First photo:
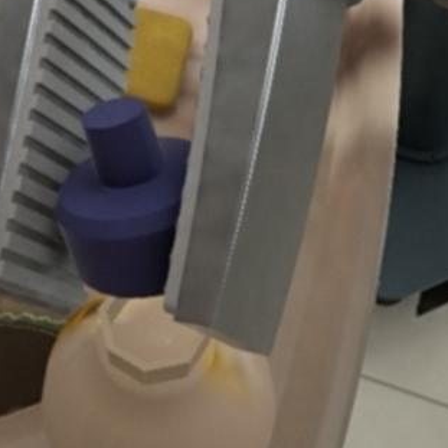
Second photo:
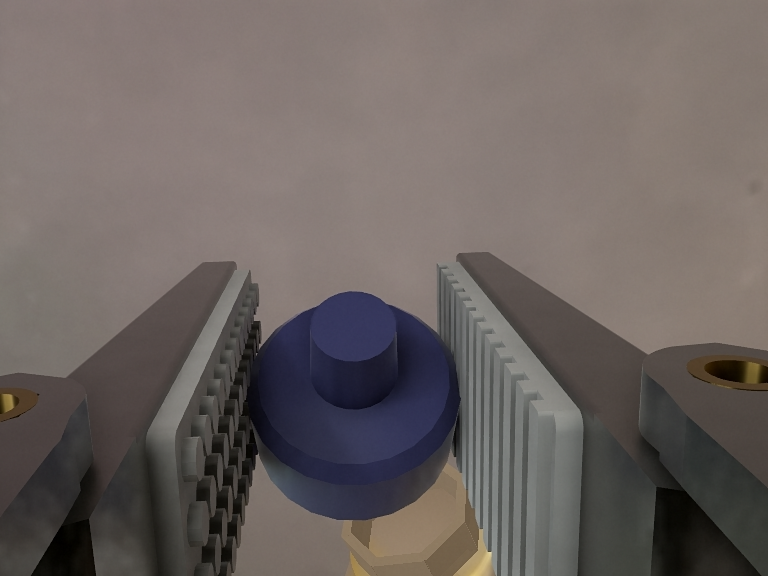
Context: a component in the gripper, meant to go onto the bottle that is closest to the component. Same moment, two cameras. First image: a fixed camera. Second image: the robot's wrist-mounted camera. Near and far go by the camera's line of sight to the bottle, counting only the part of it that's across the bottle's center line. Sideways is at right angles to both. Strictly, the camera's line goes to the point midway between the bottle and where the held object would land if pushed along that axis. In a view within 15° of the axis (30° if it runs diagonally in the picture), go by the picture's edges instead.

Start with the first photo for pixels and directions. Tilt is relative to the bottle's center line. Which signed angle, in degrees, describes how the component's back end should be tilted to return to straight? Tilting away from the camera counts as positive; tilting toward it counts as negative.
-24°

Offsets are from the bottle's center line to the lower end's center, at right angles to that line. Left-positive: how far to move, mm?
0.9 mm

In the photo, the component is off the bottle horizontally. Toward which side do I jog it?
The left side

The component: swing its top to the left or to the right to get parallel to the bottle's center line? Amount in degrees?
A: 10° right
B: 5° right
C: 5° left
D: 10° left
A

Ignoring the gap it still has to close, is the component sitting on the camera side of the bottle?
No

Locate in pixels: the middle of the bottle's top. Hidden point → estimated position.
(154, 317)

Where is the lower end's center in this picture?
(154, 243)

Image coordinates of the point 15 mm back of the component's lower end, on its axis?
(127, 156)

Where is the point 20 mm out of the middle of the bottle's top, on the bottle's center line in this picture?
(149, 259)

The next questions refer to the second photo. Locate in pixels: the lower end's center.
(354, 425)

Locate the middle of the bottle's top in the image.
(404, 506)

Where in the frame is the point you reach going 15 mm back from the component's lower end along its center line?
(353, 361)

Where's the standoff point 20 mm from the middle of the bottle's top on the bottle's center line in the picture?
(354, 413)

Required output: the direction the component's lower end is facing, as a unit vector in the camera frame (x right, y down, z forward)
[-0.02, 0.62, 0.79]

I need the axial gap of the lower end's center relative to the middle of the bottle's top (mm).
20.3

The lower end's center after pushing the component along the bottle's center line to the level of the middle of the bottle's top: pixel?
(406, 520)

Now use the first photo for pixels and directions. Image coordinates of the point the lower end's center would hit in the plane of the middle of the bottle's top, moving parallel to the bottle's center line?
(158, 305)
